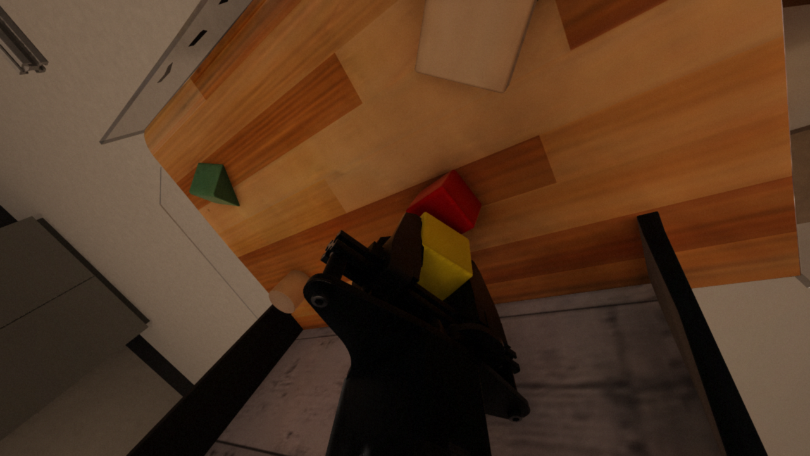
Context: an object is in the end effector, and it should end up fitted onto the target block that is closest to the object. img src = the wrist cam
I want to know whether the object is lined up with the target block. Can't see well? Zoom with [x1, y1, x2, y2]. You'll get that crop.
[380, 180, 510, 310]
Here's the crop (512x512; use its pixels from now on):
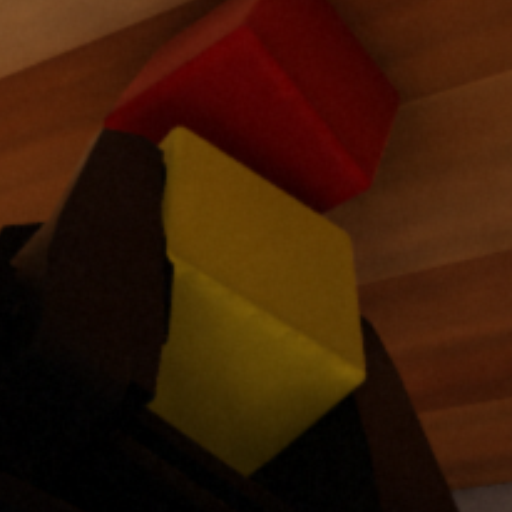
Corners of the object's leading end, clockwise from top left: (177, 118), (353, 233), (223, 357), (56, 258)
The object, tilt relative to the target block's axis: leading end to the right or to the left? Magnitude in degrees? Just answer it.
Left, 14°
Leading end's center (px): (201, 245)
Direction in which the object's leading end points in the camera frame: [0.10, -0.57, 0.82]
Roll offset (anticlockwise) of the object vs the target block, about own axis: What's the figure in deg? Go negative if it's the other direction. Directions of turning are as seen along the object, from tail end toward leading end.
13
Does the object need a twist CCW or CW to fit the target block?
It needs a 13° twist CW.
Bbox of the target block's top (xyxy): [96, 27, 374, 272]
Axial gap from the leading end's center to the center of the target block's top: 13 mm
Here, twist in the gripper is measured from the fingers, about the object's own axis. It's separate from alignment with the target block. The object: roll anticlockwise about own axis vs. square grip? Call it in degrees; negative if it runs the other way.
6
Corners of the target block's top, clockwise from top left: (96, 126), (244, 27), (374, 191), (218, 272)
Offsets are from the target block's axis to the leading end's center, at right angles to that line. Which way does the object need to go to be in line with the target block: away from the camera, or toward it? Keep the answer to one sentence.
It needs to go toward the camera.
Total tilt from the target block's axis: 15°
